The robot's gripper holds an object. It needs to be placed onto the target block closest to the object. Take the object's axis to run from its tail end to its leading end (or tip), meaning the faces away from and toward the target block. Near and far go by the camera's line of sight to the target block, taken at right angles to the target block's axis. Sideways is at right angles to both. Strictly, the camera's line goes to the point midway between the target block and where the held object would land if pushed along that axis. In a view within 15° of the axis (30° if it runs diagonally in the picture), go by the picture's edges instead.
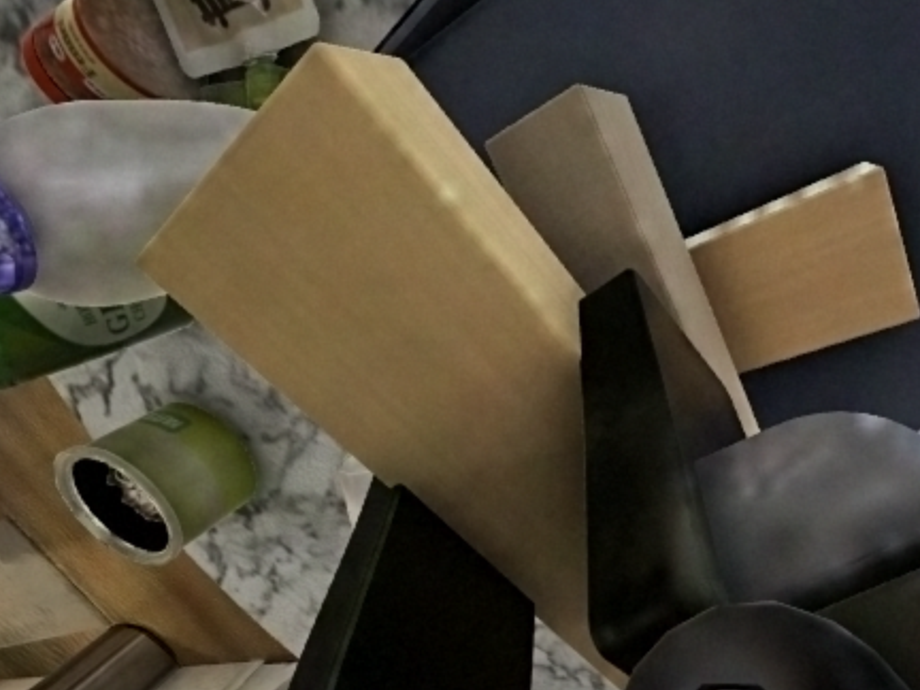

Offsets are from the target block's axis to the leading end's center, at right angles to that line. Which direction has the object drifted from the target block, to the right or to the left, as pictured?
It has drifted to the left.
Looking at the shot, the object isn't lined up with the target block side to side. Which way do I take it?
Right
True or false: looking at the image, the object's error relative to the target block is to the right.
False
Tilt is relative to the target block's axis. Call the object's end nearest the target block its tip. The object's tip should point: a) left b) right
b
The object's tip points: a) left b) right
a
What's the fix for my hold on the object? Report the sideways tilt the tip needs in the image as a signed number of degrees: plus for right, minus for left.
12°
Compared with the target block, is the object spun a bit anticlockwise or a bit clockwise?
anticlockwise
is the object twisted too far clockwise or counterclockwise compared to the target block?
counterclockwise
